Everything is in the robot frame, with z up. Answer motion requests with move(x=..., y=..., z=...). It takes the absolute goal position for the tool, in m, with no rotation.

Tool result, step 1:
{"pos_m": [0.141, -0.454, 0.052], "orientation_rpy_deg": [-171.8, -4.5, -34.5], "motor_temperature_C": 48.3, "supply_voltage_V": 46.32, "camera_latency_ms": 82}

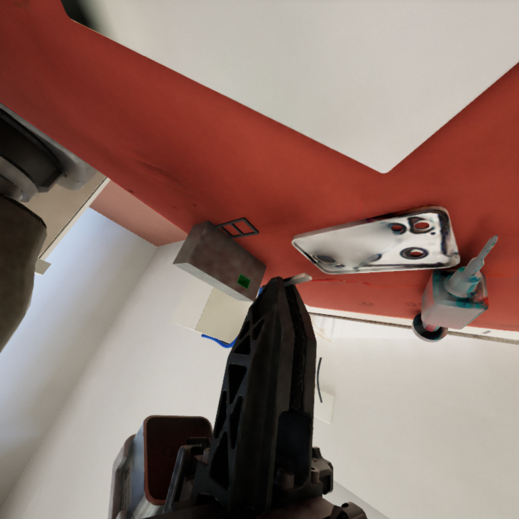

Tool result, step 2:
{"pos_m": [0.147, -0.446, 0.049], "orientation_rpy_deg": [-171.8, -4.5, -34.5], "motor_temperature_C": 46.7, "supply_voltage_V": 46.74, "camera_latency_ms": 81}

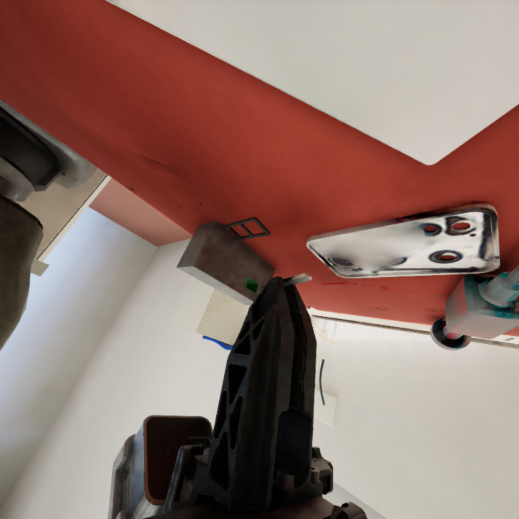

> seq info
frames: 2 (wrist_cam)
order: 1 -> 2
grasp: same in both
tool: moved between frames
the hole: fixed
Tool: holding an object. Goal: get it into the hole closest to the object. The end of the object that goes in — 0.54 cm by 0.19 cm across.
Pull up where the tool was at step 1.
[0.141, -0.454, 0.052]
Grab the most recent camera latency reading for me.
81 ms
